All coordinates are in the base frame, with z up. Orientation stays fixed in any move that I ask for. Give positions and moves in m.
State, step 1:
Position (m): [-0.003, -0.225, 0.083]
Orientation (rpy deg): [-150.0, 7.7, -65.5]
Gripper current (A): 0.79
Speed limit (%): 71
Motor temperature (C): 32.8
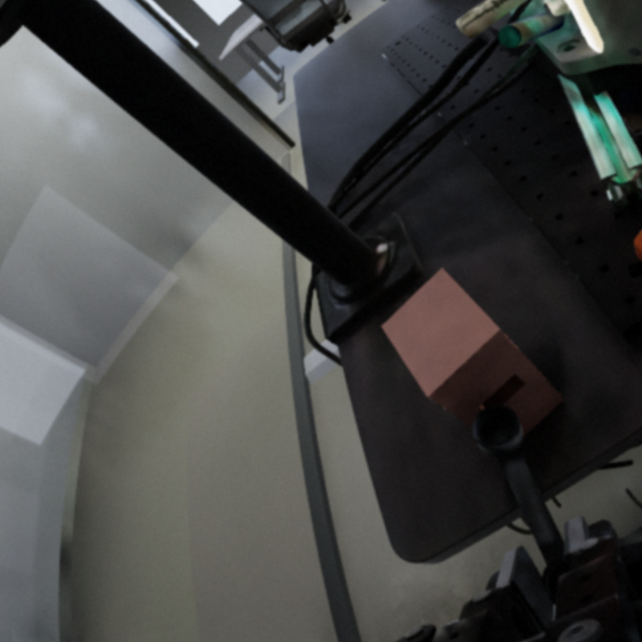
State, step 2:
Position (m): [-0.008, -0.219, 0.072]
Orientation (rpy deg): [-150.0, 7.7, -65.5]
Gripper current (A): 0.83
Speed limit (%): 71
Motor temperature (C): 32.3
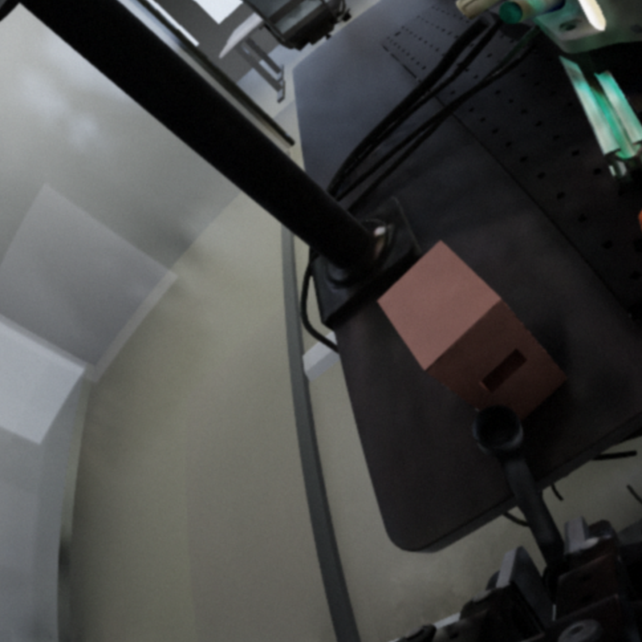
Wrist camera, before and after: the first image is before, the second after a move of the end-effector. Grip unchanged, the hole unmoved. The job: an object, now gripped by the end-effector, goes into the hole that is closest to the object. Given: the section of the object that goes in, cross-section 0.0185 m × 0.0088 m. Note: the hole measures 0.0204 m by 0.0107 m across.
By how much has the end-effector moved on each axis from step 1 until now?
[-0.005, 0.006, -0.011]
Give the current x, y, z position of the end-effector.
[-0.008, -0.219, 0.072]
